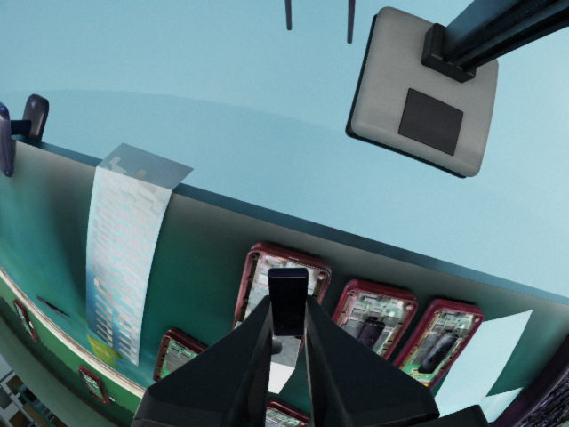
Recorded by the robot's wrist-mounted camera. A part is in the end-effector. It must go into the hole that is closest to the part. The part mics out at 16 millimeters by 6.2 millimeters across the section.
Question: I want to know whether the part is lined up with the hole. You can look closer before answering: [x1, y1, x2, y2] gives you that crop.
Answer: [220, 260, 370, 410]
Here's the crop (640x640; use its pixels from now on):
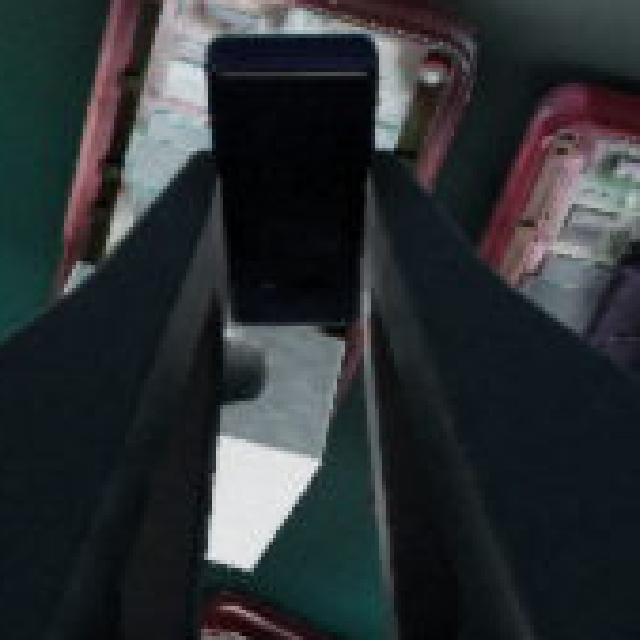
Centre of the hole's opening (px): [189, 356]
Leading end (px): [294, 311]
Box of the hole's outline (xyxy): [109, 305, 270, 404]
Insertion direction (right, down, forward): [-0.20, 0.83, 0.51]
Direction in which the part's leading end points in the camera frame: [0.02, 0.85, 0.52]
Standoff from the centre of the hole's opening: 15.9 mm
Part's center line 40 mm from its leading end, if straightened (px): [383, 97]
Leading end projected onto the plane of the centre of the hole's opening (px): [269, 370]
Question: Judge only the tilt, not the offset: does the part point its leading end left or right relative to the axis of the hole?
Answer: Right
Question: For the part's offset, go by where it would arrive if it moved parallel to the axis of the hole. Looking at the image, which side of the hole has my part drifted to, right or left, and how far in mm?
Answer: Right, 10.5 mm
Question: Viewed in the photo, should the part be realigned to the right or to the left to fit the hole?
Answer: Left
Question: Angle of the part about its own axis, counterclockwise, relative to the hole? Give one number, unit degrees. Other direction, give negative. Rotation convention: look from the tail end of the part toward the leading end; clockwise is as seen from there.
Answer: 12
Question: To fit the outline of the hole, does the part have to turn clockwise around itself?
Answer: Yes
